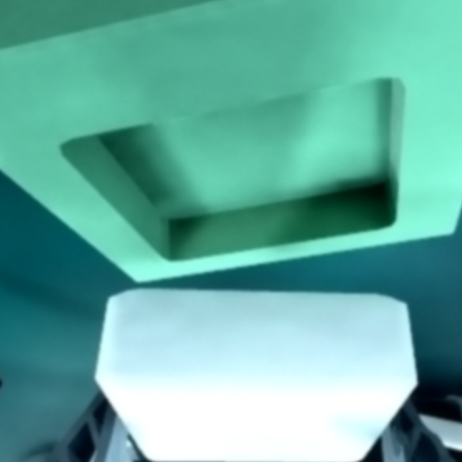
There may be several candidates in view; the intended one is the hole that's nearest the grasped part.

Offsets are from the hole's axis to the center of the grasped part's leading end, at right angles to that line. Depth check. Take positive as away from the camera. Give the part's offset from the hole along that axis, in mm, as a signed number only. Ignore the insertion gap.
+18.9
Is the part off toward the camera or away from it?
away
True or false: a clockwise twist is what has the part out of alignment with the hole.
True
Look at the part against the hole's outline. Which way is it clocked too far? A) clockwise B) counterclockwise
A
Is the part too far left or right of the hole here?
left
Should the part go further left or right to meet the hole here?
right
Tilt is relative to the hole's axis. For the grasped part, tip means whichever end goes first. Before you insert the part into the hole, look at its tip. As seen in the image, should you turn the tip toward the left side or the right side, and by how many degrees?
The left side, 5 degrees
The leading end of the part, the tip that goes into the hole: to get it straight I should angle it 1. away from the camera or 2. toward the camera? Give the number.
2
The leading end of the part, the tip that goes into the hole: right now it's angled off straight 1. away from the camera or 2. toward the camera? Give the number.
1
